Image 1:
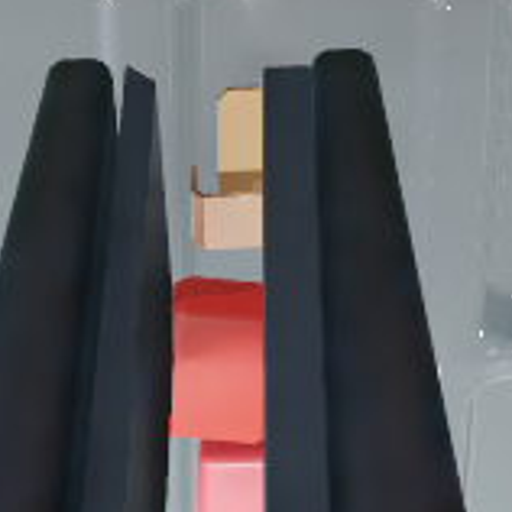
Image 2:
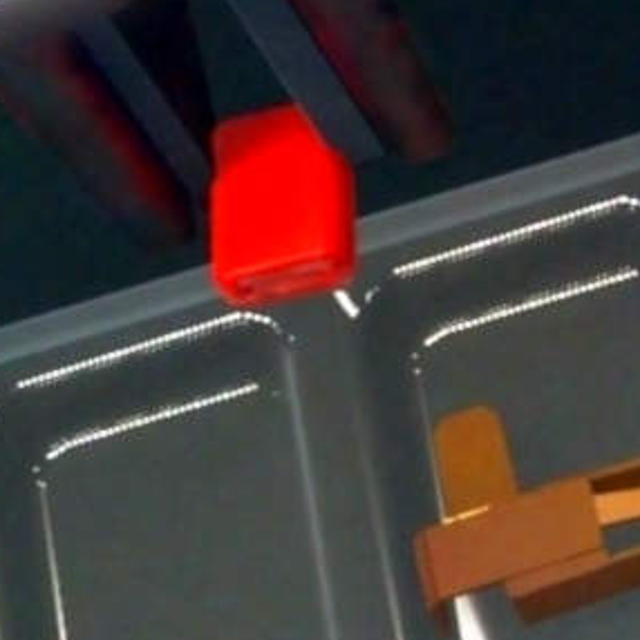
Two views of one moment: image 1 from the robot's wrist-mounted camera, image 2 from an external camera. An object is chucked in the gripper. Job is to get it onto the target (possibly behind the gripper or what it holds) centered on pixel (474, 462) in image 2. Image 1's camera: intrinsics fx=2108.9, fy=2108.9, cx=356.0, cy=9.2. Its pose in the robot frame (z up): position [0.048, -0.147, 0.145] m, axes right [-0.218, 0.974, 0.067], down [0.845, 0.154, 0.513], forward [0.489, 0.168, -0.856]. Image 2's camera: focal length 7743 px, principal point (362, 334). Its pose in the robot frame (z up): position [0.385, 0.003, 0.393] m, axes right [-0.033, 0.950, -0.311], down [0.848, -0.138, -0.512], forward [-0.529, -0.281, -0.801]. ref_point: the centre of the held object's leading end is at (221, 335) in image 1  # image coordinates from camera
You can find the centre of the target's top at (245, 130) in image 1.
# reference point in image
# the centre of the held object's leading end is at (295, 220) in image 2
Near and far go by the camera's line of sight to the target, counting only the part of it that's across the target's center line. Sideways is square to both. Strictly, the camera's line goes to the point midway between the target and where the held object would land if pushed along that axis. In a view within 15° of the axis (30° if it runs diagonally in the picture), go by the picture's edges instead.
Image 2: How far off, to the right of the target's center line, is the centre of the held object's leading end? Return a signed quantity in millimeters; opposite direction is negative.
-1.7
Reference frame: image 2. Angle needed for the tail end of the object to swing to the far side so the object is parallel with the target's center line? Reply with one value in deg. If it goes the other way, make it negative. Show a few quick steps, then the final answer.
Leading end at (295, 220)
10 mm back along its center line: (237, 134)
If it were straight, that would be at (240, 130)
The difference has a component of 1.4 px to the near side
At about 13.51 px/mm, that's 1.4 / 13.51 = 0.1 mm
Its tail end leans asin(0.1 / 10) = 1° that way, so its leading end points to the far side
Answer: 1
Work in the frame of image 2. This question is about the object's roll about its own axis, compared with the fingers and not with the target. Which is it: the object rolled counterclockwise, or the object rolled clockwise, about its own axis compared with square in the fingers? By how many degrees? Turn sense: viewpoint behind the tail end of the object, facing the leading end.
clockwise, 10°
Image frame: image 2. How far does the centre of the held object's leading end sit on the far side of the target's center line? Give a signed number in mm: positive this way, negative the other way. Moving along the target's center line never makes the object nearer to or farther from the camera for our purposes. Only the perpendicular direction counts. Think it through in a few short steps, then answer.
Image 2: leading end at (295, 220), target at (474, 462)
Image 1: leading end at (221, 335), target at (245, 130)
Let g be the gap along the axis, d the offset away from image 2's camera, and s the offset to the right in image 2
s ≈ -1.7 mm
In image 2 it looks 17.6 mm out along the axis: 0.58 g + 0.81 d = 17.6
In image 1 it looks 13.9 mm out along the axis: 0.56 g - 0.8 d - 0.21 s = 13.9
Solving: g = 27.3 mm, d = 2.2 mm
Answer: 2.2
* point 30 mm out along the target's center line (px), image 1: (255, 380)
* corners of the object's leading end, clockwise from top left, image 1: (172, 266), (291, 278), (269, 401), (154, 391)
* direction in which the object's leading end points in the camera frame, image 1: [-0.04, -0.53, 0.85]
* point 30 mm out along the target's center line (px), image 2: (320, 207)
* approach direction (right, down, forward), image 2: [0.31, 0.51, 0.80]
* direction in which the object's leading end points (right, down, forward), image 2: [0.33, 0.49, 0.81]
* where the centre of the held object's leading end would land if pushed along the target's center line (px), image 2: (436, 451)
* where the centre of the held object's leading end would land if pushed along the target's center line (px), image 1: (217, 114)
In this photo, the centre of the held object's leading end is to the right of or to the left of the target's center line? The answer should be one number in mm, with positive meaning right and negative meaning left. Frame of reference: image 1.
-2.2
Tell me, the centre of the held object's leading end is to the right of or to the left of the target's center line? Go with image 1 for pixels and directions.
left
